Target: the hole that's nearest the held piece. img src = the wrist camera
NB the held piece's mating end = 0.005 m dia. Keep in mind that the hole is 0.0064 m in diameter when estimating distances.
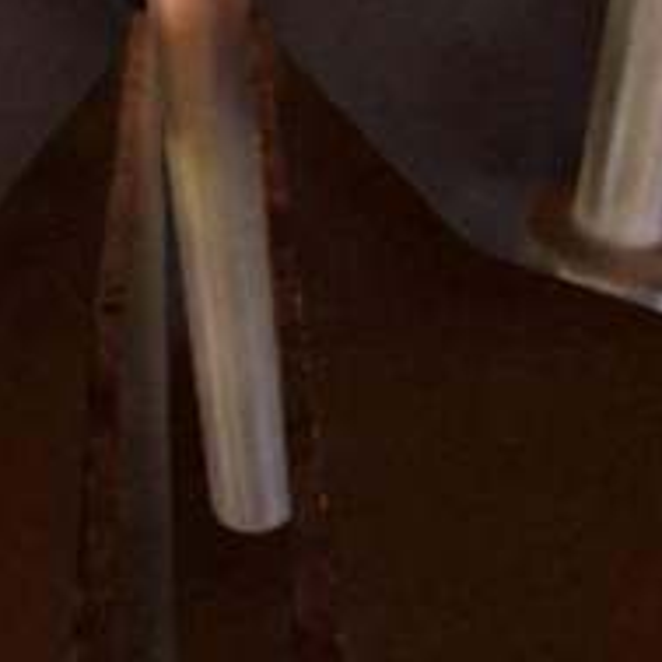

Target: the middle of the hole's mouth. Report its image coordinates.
(337, 625)

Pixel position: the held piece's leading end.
(256, 505)

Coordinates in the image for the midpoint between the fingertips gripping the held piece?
(201, 24)

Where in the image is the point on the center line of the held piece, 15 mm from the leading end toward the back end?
(230, 281)

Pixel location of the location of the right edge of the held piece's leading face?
(300, 506)

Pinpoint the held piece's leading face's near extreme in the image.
(251, 536)

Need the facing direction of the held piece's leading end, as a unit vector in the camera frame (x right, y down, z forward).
[0.12, 0.92, 0.37]

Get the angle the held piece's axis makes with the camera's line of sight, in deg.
50

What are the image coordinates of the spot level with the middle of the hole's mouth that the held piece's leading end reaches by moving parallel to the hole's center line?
(250, 596)

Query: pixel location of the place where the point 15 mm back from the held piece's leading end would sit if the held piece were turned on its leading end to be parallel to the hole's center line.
(271, 300)

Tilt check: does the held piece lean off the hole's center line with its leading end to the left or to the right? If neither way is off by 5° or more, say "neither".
Right

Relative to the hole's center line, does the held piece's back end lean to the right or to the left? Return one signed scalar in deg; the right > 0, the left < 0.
-9

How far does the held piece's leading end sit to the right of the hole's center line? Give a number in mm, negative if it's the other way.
-5

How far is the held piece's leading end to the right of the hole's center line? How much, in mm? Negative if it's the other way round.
-5

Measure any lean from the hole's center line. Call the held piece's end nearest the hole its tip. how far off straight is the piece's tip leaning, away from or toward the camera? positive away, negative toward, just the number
-6°

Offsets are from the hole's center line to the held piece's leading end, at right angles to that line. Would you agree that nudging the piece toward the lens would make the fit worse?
No

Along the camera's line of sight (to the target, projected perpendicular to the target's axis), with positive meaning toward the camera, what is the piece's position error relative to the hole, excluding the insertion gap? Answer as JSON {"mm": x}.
{"mm": -1}

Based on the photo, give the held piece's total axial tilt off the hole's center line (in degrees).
11
